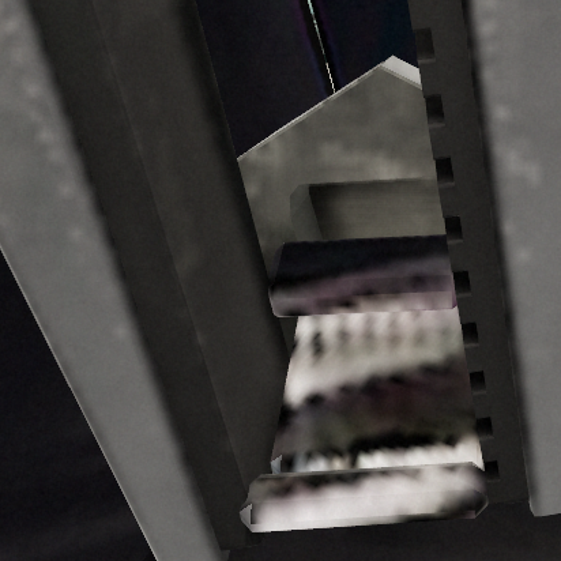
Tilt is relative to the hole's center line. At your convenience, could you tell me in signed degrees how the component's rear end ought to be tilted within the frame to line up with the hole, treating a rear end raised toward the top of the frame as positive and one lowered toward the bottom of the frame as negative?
+23.6°
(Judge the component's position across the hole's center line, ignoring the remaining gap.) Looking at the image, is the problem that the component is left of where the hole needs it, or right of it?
It's left of it.
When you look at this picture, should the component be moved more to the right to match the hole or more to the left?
right
